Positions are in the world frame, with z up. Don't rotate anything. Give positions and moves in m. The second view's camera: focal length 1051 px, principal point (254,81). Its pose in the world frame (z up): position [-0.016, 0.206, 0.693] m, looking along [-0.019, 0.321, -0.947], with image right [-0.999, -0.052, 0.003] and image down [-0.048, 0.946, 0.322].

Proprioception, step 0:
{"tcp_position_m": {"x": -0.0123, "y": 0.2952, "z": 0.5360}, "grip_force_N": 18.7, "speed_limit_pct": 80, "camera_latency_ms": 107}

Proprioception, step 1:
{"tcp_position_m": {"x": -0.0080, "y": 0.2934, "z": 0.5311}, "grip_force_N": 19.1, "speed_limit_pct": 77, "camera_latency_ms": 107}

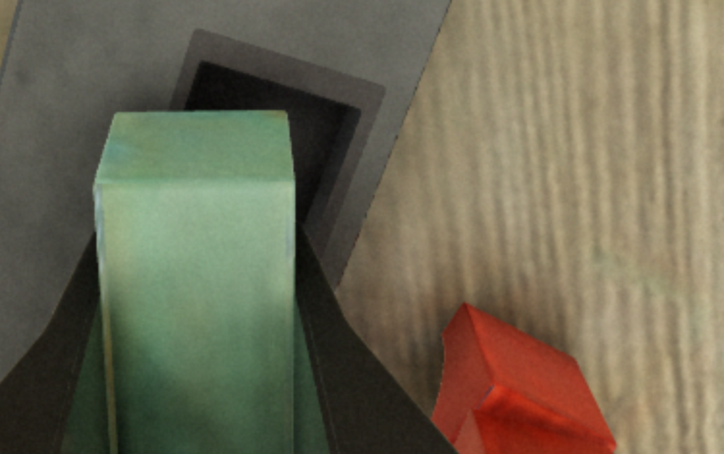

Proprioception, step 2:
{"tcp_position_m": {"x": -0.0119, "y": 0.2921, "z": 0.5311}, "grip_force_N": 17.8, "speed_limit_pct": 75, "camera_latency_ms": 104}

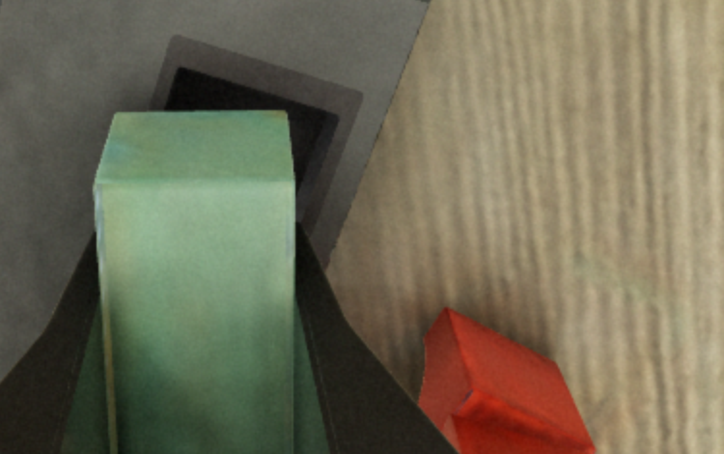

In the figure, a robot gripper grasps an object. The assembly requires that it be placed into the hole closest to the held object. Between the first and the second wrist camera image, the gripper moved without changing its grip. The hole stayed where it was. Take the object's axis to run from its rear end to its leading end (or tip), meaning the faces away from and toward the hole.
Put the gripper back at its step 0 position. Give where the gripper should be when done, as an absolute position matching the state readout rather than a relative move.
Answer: {"x": -0.0123, "y": 0.2952, "z": 0.5360}
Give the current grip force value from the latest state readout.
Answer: 17.8 N
